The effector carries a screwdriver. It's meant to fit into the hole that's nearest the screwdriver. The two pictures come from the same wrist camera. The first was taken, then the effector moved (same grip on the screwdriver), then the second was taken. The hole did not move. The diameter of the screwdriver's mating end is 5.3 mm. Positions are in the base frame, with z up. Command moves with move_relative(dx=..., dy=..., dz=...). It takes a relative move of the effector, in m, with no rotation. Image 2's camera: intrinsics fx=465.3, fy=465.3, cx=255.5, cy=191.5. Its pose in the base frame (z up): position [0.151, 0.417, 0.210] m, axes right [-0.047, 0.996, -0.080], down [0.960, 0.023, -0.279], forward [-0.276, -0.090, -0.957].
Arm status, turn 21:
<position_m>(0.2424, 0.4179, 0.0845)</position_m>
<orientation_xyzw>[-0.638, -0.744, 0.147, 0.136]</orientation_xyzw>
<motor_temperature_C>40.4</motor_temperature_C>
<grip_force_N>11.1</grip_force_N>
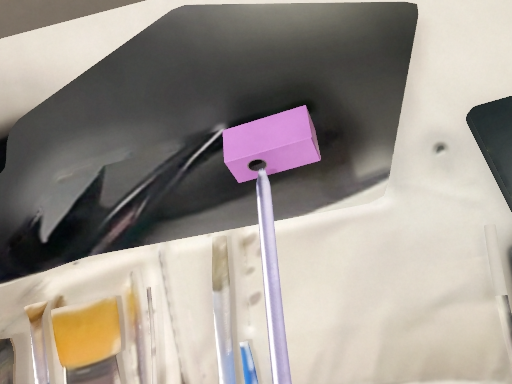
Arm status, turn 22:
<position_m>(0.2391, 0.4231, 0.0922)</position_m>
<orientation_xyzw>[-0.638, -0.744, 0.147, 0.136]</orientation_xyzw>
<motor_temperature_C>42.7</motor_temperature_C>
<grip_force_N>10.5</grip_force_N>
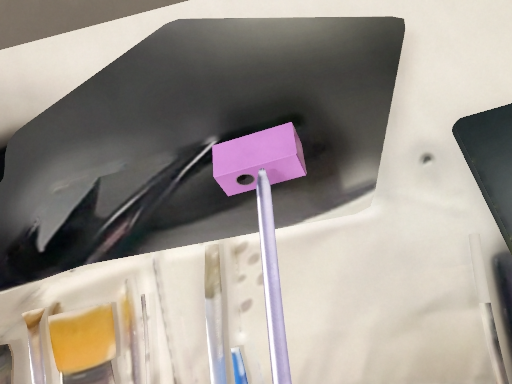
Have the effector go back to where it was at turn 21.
move_relative(dx=0.0033, dy=-0.0052, dz=-0.0077)
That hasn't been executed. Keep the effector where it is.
move_relative(dx=0.0000, dy=0.0000, dz=0.0000)
